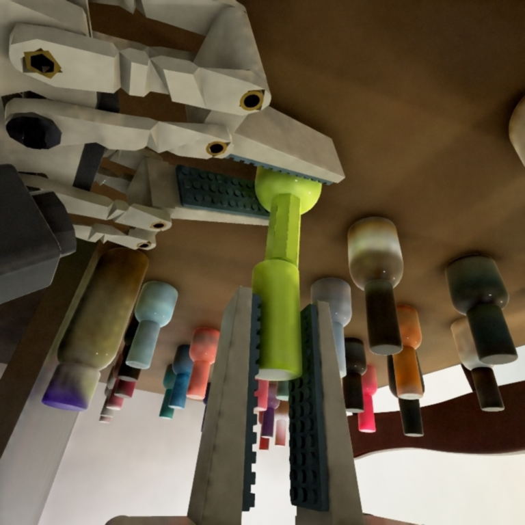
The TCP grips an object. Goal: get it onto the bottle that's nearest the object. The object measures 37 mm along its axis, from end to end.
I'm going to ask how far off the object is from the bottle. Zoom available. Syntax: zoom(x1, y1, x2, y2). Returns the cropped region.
zoom(190, 220, 370, 400)
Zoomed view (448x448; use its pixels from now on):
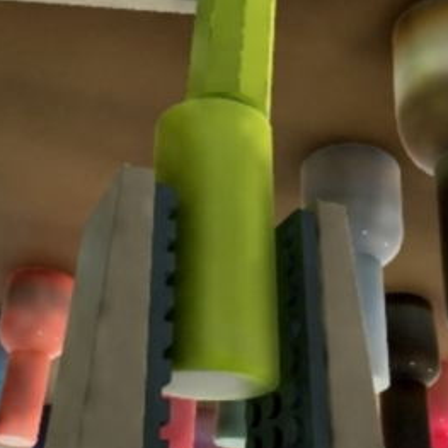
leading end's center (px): (213, 126)
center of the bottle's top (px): (227, 116)
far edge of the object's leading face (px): (211, 153)
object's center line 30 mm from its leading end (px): (209, 332)
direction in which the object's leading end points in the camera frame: [0.04, -0.85, 0.52]
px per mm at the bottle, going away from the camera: 3.8
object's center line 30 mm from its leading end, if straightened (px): (196, 326)
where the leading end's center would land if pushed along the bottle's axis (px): (214, 108)
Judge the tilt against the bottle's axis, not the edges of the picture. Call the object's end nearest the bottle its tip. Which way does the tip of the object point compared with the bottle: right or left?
Left
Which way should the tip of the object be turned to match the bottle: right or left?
Right
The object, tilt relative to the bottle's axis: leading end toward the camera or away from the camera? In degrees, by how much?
toward, 3 deg
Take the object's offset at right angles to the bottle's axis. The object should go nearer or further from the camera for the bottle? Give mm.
Further, 1.6 mm.
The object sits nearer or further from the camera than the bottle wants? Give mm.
Nearer, 1.6 mm.
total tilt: 5 deg
